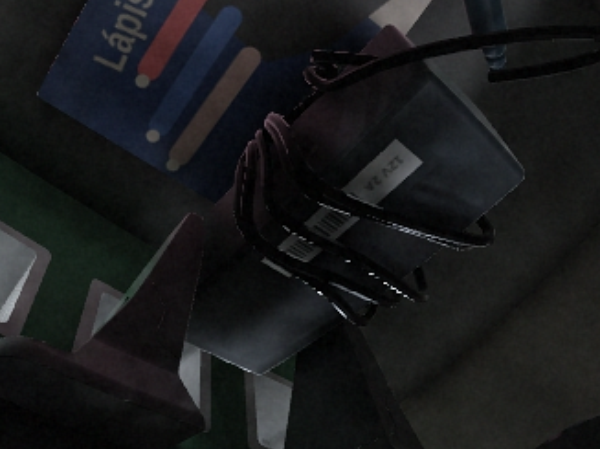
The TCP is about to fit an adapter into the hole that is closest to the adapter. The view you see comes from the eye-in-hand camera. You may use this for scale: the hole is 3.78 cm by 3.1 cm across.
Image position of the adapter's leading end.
[212, 315]

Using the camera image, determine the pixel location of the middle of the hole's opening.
[148, 354]

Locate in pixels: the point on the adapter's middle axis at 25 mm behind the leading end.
[268, 269]

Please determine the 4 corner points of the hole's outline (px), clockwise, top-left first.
[102, 290], [200, 343], [198, 419], [83, 366]

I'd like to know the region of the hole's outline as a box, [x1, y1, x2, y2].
[83, 290, 200, 419]

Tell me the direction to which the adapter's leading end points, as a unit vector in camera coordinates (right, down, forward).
[-0.56, 0.63, 0.53]

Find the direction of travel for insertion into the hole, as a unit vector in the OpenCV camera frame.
[-0.59, 0.69, 0.42]

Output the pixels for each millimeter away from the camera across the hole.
2.2

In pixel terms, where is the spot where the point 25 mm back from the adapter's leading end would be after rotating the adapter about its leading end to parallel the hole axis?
[269, 262]

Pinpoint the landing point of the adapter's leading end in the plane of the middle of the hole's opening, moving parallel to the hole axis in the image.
[177, 347]

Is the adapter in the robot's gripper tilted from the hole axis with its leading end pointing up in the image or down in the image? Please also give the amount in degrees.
3° up

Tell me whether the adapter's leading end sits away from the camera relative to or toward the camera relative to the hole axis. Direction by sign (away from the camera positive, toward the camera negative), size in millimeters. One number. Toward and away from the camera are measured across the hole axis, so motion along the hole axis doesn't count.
+12.4

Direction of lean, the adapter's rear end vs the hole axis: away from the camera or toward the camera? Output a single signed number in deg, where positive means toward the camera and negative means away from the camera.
+7

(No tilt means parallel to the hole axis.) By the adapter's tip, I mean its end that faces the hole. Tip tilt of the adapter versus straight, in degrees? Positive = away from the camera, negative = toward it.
+7°

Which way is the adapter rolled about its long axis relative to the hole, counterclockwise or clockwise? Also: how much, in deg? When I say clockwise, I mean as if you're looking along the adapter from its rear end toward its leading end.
1° counterclockwise

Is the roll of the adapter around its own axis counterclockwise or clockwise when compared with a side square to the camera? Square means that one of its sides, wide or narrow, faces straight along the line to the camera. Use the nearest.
Counterclockwise
